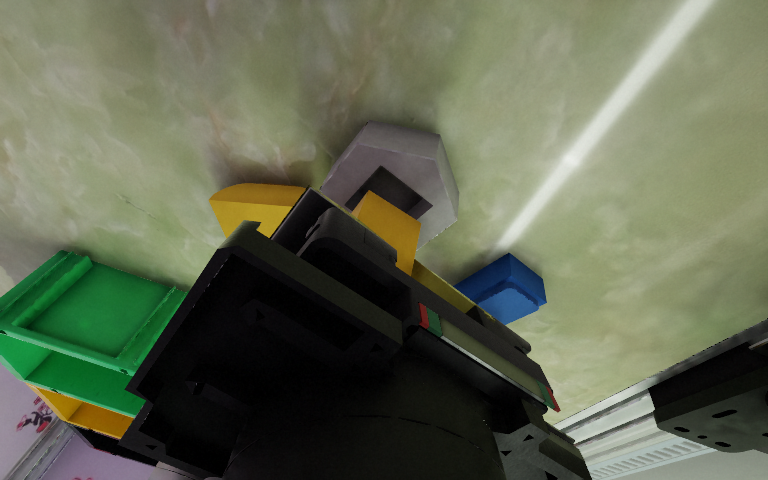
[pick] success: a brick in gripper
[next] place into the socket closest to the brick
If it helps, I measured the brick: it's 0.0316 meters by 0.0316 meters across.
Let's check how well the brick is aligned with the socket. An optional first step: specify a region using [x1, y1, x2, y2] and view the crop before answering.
[280, 120, 460, 300]
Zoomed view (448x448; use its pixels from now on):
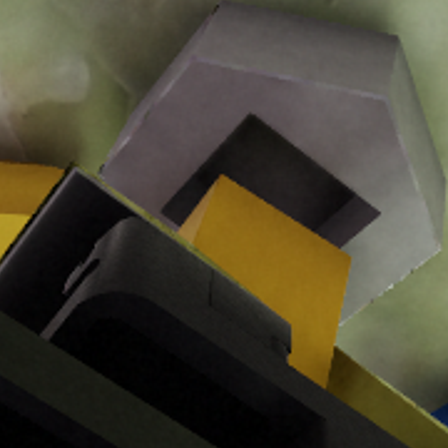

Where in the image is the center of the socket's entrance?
(266, 212)

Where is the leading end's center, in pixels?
(248, 262)

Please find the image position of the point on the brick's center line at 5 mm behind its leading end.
(243, 277)

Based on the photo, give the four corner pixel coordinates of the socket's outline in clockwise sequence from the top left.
(250, 111), (382, 213), (280, 298), (158, 212)

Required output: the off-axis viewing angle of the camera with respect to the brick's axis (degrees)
42°

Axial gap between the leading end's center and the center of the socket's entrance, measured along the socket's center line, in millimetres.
2.6 mm

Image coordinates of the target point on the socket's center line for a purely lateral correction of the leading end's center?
(264, 220)

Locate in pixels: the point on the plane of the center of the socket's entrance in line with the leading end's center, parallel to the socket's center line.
(250, 254)

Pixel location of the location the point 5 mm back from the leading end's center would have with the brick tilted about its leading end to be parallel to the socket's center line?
(243, 277)

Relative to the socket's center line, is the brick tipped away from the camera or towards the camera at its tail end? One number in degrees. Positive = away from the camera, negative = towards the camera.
0

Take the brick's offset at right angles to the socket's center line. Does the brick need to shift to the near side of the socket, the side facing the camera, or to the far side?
near

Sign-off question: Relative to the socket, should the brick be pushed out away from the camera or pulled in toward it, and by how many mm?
In toward the camera, 12.1 mm

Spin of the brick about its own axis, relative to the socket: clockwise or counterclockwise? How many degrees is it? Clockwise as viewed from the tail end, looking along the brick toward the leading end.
counterclockwise, 5°

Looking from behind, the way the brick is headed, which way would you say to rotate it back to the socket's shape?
Clockwise.

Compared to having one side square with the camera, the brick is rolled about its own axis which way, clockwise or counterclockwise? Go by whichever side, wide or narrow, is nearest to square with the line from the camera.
clockwise
